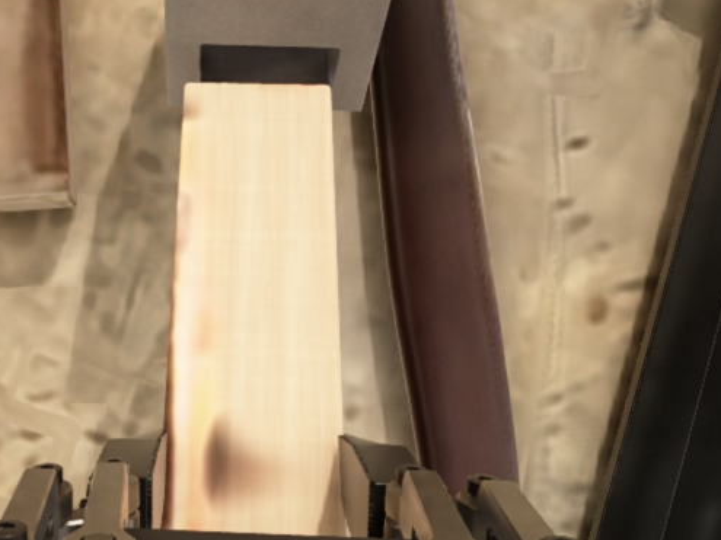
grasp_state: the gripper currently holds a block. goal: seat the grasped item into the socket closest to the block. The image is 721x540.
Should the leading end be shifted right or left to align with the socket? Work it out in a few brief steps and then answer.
Leading end at (255, 105), socket at (267, 71)
Gap along the axis ≈ 19.7 mm
Pushed straight in, it lands at (256, 62)
Its miss has a component of 10.9 px left
Scale that way ≈ 2.88 px/mm
Offset = 10.9 / 2.88 = 3.8 mm
So: Right

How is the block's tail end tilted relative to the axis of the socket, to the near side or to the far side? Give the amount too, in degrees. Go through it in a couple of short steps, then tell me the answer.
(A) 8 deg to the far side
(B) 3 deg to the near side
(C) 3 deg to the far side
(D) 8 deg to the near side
If it were straight, the block would be seen about 48° from end-on
It's seen about 51° from end-on
Its tail end leans 51 - 48 = 3° to the far side, so its leading end points to the near side
So: C

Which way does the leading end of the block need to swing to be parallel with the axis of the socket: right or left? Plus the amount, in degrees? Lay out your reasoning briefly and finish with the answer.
Leading end at (255, 105)
50 mm back along its center line: (253, 234)
If it were straight, that would be at (255, 229)
The difference has a component of 1.4 px left
At about 3.27 px/mm, that's 1.4 / 3.27 = 0.4 mm
Its tail end leans asin(0.4 / 50) = 0° that way
So: 0 deg

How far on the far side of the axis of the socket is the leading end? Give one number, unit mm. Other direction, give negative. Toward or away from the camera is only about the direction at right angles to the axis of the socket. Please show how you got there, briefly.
Leading end at (255, 105), socket at (267, 71)
Gap along the axis ≈ 19.7 mm
Pushed straight in, it lands at (256, 62)
Its miss has a component of 9.3 px to the near side
Scale that way ≈ 2.08 px/mm
Offset = 9.3 / 2.08 = 4.5 mm
So: -4.5
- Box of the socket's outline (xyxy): [198, 43, 341, 97]
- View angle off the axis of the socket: 46 deg
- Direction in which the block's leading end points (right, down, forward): [0.05, -0.89, 0.45]
